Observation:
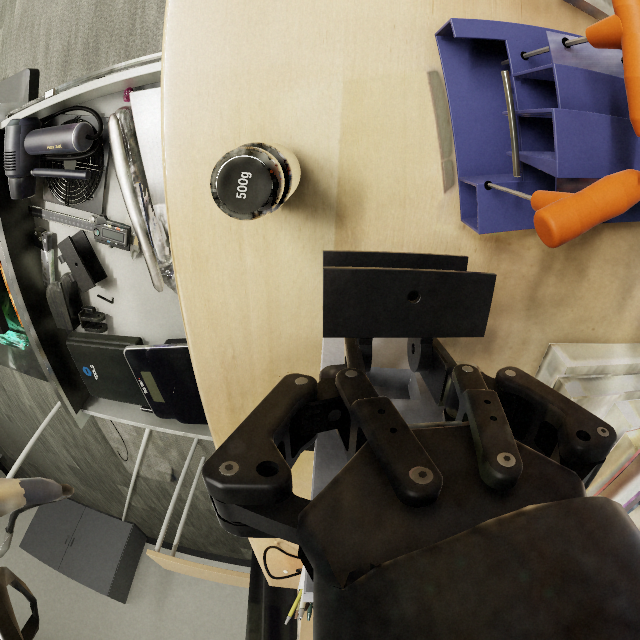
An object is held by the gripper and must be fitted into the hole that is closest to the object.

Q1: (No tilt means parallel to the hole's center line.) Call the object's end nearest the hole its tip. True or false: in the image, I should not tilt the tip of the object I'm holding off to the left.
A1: False
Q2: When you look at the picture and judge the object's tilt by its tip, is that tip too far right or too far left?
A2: The tip is too far right.
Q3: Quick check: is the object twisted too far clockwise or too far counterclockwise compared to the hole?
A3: counterclockwise
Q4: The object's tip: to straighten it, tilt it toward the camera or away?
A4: Away, by 5.4°.
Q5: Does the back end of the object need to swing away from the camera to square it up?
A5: No
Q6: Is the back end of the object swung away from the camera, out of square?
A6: Yes
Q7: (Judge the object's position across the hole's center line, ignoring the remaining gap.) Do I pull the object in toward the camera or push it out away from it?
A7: Push it out away from the camera, 2.3 mm.
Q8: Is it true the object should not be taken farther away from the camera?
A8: No
